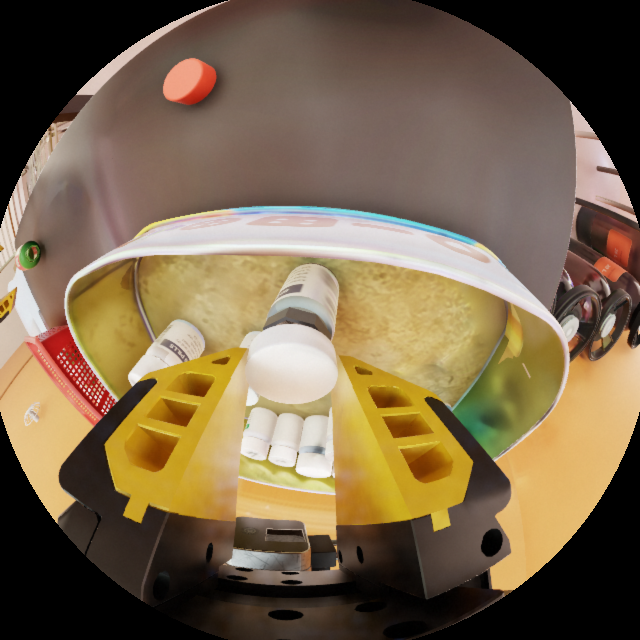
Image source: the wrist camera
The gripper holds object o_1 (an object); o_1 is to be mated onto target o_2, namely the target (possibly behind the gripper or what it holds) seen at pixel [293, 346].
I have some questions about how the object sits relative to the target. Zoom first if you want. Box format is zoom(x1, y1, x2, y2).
zoom(220, 270, 360, 410)
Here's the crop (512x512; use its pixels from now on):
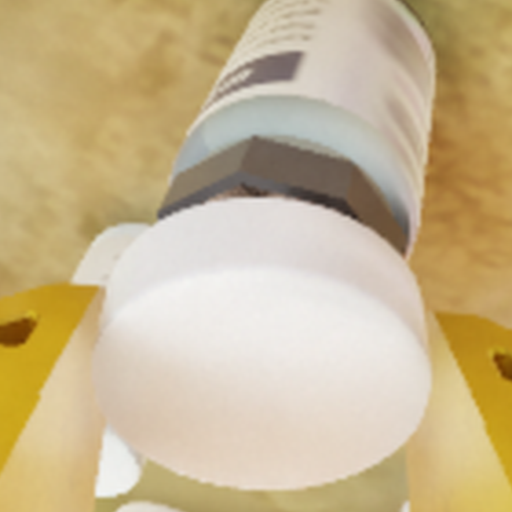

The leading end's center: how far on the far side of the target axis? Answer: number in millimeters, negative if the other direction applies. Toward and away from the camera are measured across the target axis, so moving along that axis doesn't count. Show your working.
Leading end at (263, 320), target at (270, 280)
Gap along the axis ≈ 3.9 mm
Pushed straight on, it lands at (271, 295)
Its miss has a component of 14.2 px further from the camera
Scale that way ≈ 6.66 px/mm
Offset = 14.2 / 6.66 = 2.1 mm
Answer: 2.1

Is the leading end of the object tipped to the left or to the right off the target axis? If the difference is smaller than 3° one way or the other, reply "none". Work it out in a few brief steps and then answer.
Leading end at (263, 320)
10 mm back along its center line: (260, 395)
If it were straight, that would be at (242, 393)
The difference has a component of 18.1 px to the right
At about 10.45 px/mm, that's 18.1 / 10.45 = 1.7 mm
Its back end leans asin(1.7 / 10) = 10° that way, so its leading end points to the left
Answer: Left
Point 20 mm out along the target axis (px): (225, 428)
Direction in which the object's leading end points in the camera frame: [-0.06, -0.59, 0.80]
